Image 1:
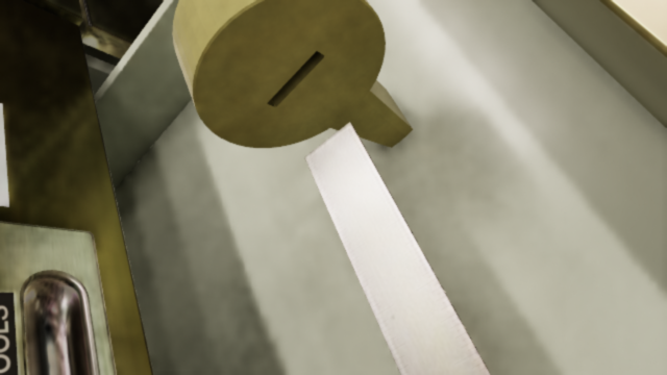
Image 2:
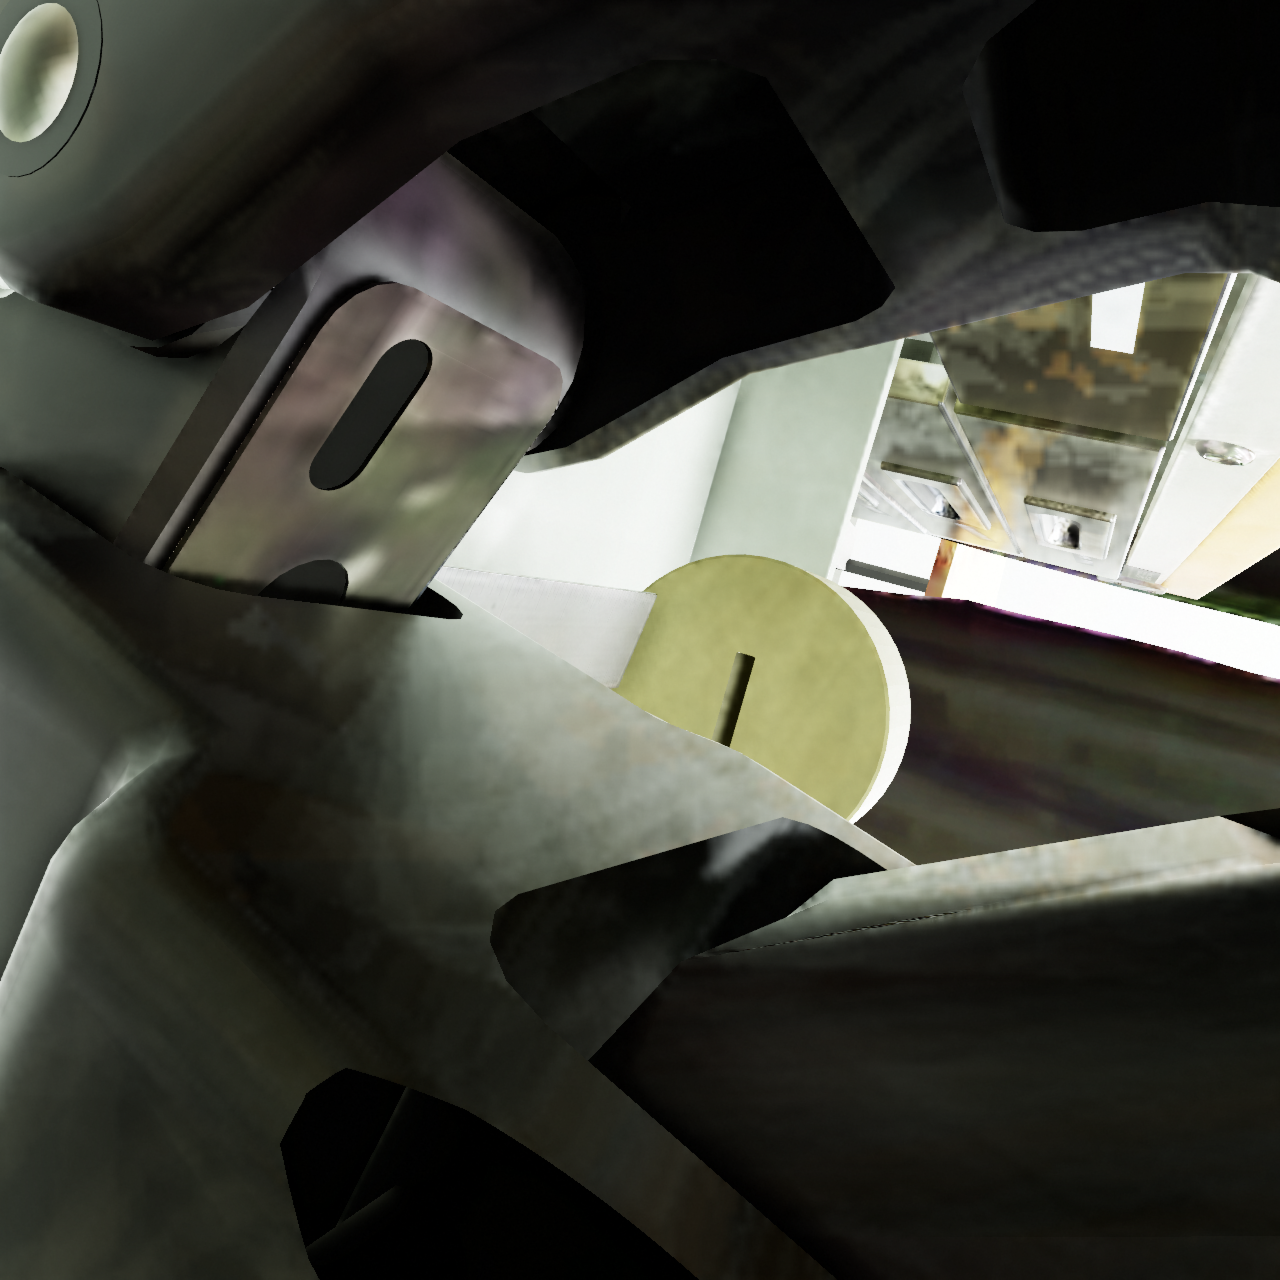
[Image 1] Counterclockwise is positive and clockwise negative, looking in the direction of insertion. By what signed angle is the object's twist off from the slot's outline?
-8°

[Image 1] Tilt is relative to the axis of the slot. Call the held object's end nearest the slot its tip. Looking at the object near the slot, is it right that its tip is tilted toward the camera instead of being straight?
No

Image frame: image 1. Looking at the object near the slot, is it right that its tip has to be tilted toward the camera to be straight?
Yes

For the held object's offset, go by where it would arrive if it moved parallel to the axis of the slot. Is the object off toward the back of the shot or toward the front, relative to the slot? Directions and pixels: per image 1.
Toward the back
